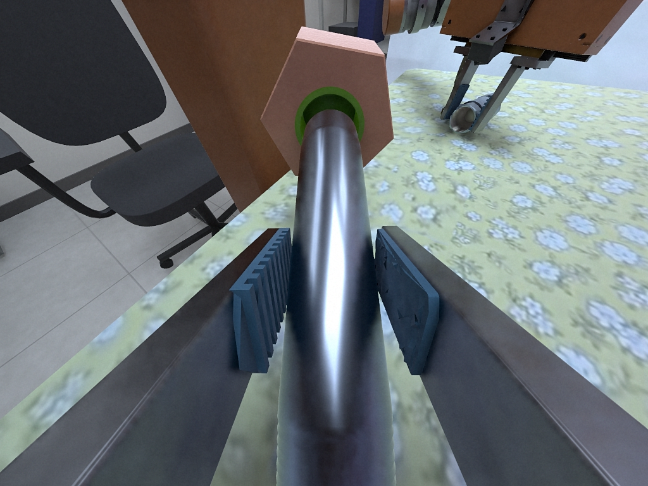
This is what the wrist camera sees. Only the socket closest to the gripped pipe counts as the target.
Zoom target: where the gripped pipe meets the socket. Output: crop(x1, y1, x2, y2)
crop(170, 30, 470, 330)
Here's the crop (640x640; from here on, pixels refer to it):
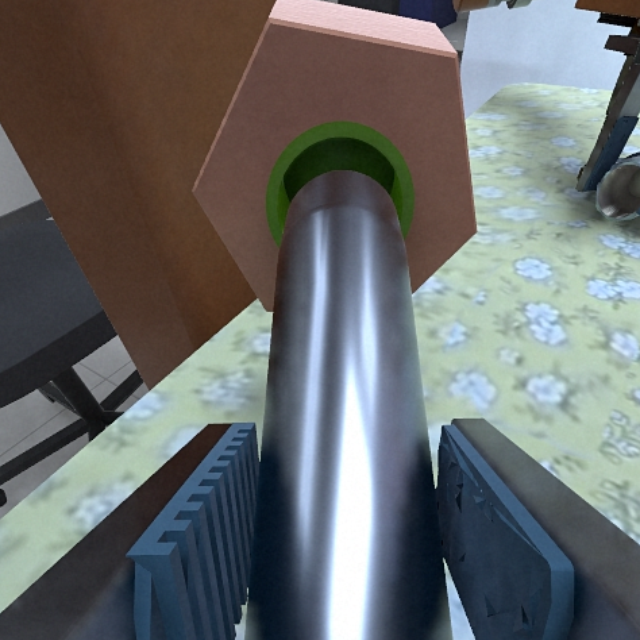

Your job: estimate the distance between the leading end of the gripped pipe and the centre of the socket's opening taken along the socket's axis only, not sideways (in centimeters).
1.13

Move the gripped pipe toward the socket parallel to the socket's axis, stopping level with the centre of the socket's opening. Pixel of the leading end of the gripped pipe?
(340, 206)

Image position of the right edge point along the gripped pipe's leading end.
(395, 222)

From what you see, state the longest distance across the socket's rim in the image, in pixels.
136

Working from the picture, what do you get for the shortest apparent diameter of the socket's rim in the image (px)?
125

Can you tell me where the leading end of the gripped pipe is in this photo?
(341, 225)

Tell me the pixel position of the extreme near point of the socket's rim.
(337, 137)

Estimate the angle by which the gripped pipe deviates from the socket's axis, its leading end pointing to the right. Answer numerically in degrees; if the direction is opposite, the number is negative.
1

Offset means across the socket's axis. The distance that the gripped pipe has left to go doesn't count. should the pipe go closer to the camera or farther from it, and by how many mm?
farther from the camera, 1.9 mm

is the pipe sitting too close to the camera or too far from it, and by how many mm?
too close to the camera, 1.9 mm

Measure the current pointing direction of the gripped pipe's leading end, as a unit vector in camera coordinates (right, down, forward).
[0.00, -0.90, 0.44]

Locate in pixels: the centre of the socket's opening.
(339, 213)

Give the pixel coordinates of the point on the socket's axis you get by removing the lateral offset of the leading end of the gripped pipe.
(340, 232)

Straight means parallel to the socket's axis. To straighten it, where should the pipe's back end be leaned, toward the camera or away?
It should be leaned toward the camera.

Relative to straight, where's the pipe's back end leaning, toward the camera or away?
It's leaning away from the camera.
